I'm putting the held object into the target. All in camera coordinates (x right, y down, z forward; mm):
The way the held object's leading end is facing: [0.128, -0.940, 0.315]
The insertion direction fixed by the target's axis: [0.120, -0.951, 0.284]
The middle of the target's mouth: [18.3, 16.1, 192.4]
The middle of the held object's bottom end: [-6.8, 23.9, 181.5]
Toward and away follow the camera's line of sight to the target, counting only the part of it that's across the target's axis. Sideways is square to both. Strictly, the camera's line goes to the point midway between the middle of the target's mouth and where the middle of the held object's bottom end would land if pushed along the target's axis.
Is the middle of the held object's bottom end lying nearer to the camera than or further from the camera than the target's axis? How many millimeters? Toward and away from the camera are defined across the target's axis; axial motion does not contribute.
8.4 mm nearer
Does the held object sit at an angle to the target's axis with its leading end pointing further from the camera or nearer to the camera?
Further
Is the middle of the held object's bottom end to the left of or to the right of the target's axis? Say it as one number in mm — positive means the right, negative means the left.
-23.6
